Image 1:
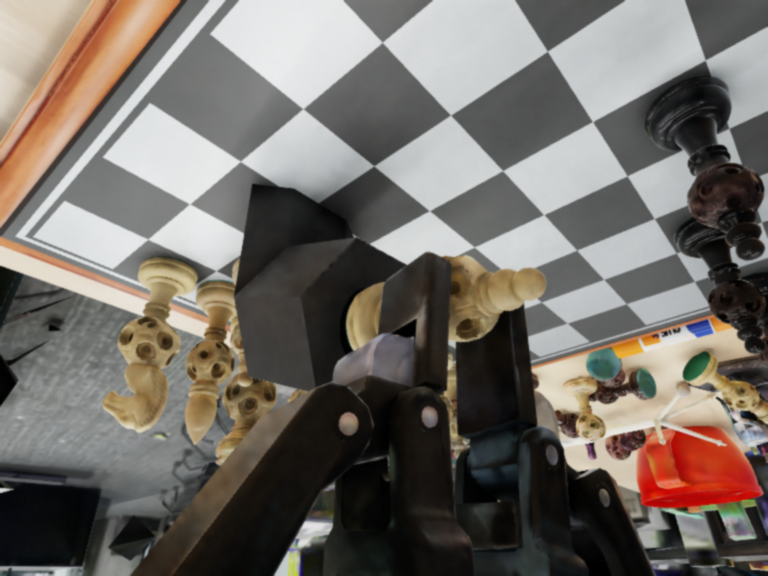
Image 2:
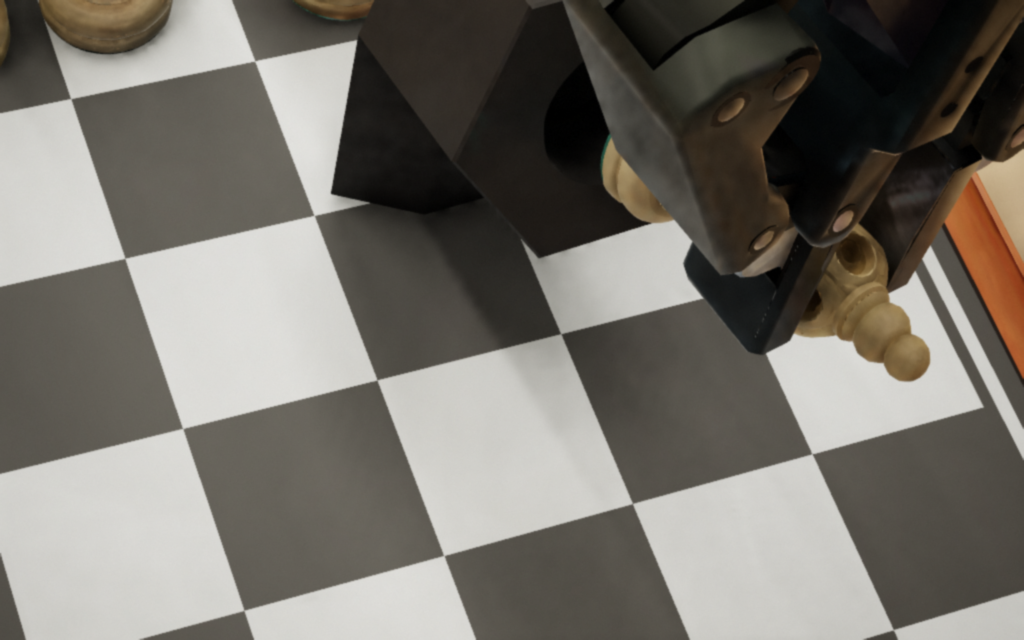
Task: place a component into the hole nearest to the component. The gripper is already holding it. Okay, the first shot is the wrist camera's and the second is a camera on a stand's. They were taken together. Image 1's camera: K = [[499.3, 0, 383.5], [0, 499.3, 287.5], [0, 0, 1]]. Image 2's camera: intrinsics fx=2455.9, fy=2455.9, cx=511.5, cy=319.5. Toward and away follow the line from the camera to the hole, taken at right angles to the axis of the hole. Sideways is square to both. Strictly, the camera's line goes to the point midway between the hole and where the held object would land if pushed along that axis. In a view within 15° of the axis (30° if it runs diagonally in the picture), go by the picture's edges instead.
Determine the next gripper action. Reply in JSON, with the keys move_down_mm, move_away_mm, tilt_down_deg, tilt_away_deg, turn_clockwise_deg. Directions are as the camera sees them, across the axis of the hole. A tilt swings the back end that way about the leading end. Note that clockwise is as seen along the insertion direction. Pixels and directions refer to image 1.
{"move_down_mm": -0.3, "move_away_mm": 3.8, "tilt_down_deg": 12, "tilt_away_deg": 11, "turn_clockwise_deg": 0}
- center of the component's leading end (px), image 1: [380, 327]
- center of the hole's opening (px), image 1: [370, 325]
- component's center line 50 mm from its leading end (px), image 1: [484, 293]
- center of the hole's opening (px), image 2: [616, 114]
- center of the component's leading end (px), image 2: [658, 131]
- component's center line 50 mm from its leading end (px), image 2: [852, 306]
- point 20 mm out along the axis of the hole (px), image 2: [668, 175]
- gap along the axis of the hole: 9.2 mm
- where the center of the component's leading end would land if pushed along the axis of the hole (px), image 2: [635, 103]
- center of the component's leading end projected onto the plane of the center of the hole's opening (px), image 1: [362, 326]
